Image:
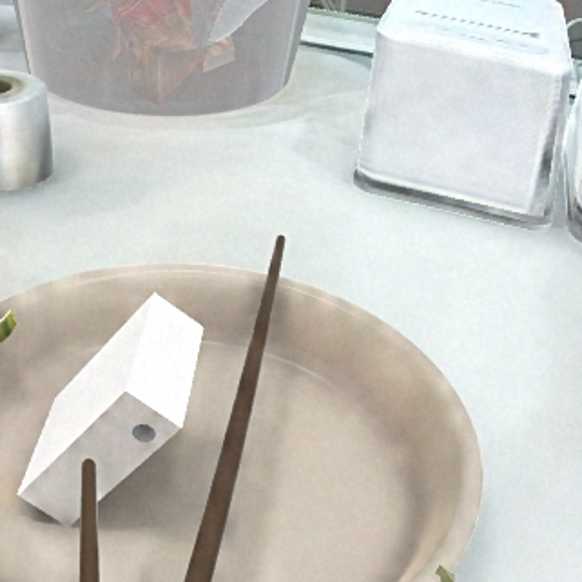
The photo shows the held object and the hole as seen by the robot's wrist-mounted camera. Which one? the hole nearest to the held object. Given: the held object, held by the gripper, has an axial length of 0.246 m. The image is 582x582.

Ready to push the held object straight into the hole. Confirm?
No. Swing the held object's tail end 13° to the left and 3° further from the camera, pivoting on its leading end. Shift the held object 12.9 mm to the right and 4.5 mm nearer to the camera. Then slide it straight in.

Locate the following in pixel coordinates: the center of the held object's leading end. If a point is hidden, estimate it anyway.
(88, 461)

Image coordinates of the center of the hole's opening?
(143, 433)

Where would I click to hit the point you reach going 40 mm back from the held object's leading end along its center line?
(89, 570)

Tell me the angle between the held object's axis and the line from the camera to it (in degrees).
44°

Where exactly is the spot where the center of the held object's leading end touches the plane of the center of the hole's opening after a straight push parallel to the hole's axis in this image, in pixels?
(98, 431)
